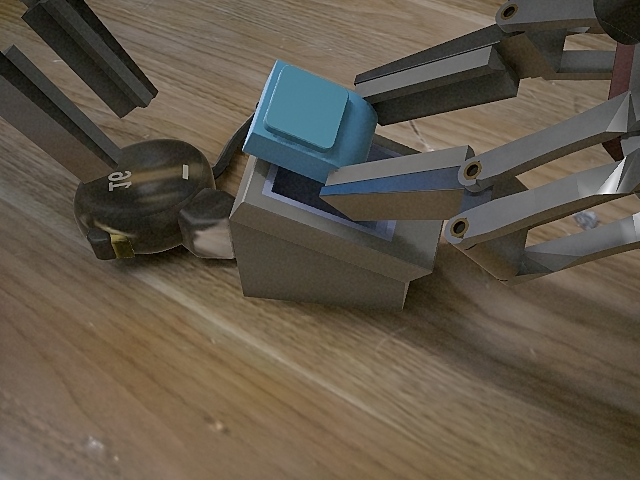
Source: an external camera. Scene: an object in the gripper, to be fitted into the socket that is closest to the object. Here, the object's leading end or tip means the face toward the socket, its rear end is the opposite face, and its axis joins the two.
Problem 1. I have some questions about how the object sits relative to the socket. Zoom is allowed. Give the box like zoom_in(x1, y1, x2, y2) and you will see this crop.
zoom_in(100, 0, 490, 390)
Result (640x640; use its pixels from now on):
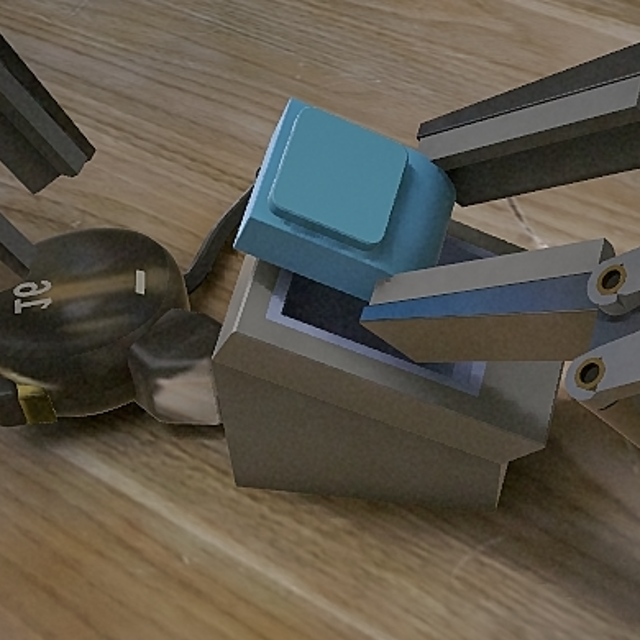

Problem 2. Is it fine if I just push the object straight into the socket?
No. Move the object 0.014 m right and 0.012 m toward the bottom of the picture. Then guide it straight in.

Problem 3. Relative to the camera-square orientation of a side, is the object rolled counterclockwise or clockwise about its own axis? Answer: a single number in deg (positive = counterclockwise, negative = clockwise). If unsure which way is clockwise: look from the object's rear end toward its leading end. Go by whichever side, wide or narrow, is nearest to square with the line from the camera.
+17.2

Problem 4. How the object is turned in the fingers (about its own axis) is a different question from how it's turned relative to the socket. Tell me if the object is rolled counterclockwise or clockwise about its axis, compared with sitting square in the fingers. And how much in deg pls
counterclockwise, 0.3 degrees
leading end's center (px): x=345, y=228
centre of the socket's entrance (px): x=393, y=288
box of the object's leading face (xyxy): [232, 135, 450, 321]
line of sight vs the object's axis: 27.9 degrees
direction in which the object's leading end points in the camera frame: [-0.29, 0.24, 0.92]
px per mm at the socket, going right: 3.8
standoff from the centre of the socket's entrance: 0.006 m
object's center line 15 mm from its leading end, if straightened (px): x=364, y=205
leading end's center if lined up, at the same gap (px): x=401, y=280
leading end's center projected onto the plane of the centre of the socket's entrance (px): x=338, y=236
